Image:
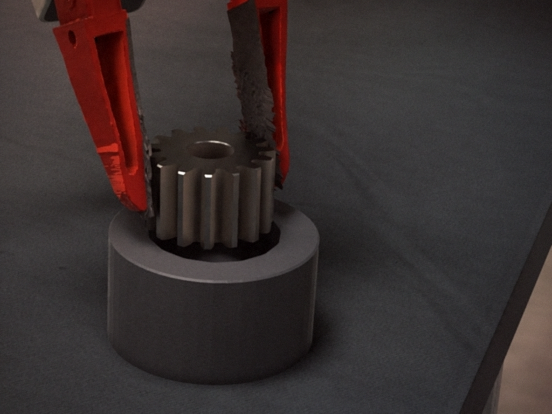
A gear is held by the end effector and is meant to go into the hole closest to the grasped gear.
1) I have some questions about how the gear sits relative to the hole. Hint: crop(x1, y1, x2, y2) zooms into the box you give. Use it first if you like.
crop(80, 80, 320, 320)
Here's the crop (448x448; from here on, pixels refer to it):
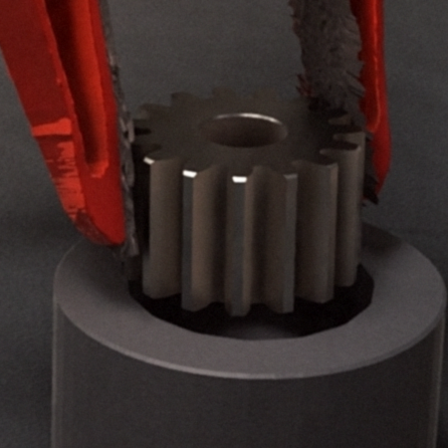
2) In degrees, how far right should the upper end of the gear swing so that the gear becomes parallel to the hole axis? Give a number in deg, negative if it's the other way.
1
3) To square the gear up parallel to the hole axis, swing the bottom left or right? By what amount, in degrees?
left, 1°
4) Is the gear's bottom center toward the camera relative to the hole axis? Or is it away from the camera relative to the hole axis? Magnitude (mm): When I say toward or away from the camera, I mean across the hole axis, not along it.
away, 2.7 mm
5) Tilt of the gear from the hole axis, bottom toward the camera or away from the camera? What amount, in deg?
toward, 1°
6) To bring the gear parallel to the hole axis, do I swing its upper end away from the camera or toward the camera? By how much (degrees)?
toward, 1°
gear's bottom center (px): (239, 265)
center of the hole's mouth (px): (250, 282)
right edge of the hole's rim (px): (375, 287)
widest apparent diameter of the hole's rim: 247 px
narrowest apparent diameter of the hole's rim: 110 px
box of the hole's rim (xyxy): [127, 229, 374, 340]
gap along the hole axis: 2.0 mm
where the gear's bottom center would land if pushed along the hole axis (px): (239, 275)
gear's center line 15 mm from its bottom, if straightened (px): (242, 187)
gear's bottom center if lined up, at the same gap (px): (251, 272)
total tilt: 2°
